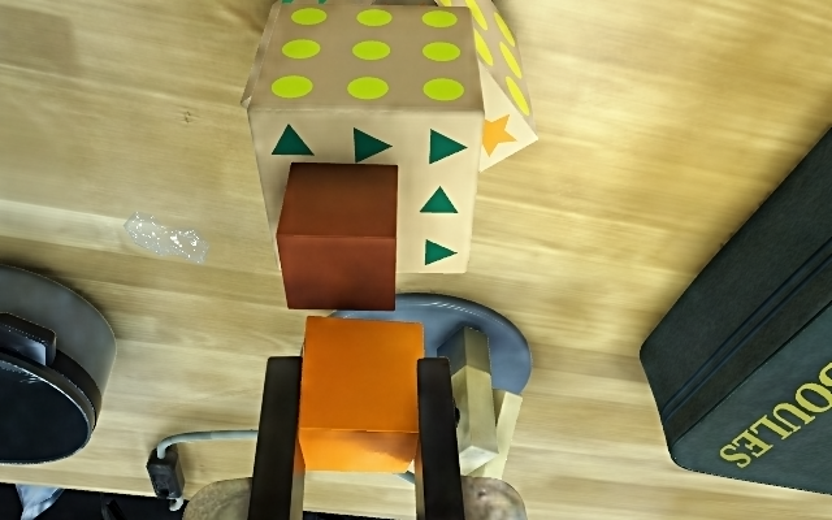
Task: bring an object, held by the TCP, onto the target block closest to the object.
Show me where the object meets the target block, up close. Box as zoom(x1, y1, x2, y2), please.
zoom(150, 130, 540, 520)
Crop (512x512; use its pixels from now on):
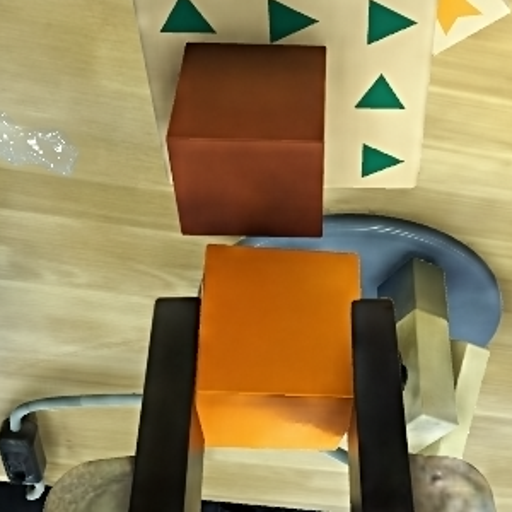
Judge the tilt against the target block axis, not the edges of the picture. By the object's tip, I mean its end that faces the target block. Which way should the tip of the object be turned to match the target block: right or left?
Right
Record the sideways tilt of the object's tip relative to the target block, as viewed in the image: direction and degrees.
Left, 3°
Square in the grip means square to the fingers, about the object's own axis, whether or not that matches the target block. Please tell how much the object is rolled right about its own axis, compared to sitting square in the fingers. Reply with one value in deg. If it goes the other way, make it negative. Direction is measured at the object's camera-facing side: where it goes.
7
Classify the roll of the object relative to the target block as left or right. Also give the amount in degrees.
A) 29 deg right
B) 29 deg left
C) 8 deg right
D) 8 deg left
C
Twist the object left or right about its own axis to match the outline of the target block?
Left
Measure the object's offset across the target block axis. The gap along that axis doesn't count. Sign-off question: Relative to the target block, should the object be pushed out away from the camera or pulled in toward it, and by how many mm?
In toward the camera, 14.1 mm
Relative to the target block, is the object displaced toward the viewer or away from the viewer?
Away from the viewer
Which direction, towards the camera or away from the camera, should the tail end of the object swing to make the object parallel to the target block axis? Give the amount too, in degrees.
Towards, 8 deg
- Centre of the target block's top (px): [248, 192]
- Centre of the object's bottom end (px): [275, 283]
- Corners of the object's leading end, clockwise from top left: [206, 242], [359, 252], [333, 317], [199, 310]
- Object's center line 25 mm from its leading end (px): [272, 422]
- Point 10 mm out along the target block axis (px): [243, 237]
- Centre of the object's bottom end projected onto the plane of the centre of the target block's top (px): [277, 246]
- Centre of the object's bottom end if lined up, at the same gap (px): [244, 229]
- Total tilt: 9 deg
